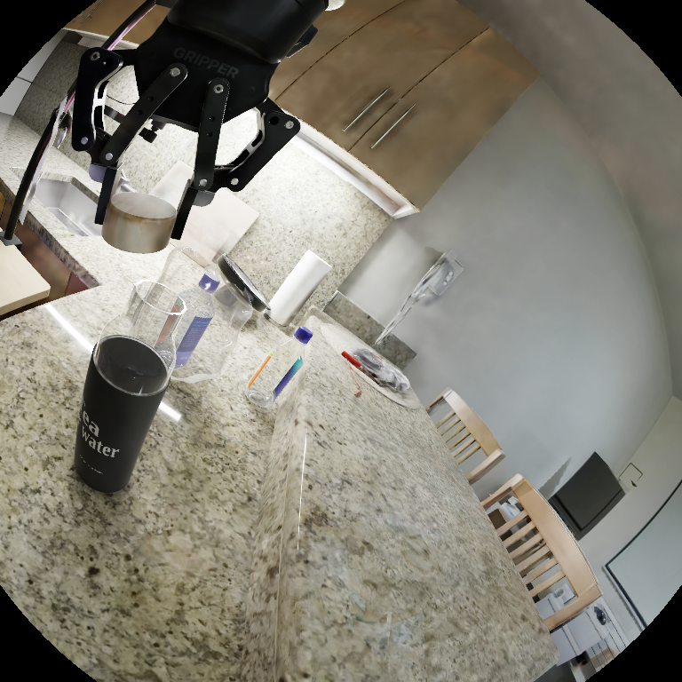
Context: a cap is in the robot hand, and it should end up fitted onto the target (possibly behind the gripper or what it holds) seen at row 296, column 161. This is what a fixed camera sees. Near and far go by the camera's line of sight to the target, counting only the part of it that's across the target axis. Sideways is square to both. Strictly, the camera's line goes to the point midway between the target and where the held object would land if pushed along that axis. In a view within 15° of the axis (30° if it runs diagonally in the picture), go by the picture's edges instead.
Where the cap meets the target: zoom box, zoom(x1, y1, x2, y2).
zoom(20, 150, 210, 340)
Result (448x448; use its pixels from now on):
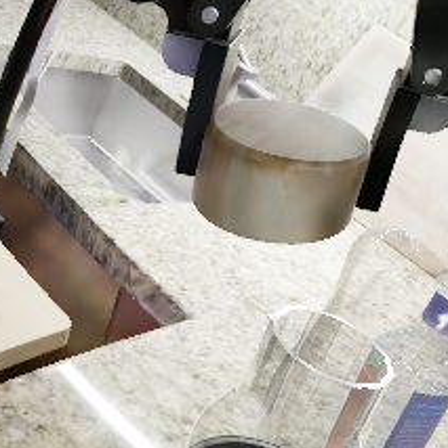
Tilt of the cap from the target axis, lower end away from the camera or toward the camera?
Away
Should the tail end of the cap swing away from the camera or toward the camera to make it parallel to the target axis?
Away
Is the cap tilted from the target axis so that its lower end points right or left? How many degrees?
Right, 12.1°
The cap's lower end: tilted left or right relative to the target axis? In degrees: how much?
Right, 12.1°
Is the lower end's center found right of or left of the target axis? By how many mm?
Left, 37 mm
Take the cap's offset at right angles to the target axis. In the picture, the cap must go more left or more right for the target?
More right
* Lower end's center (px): (272, 203)
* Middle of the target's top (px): (333, 345)
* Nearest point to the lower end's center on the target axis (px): (377, 262)
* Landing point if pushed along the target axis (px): (231, 290)
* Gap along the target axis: 29 mm
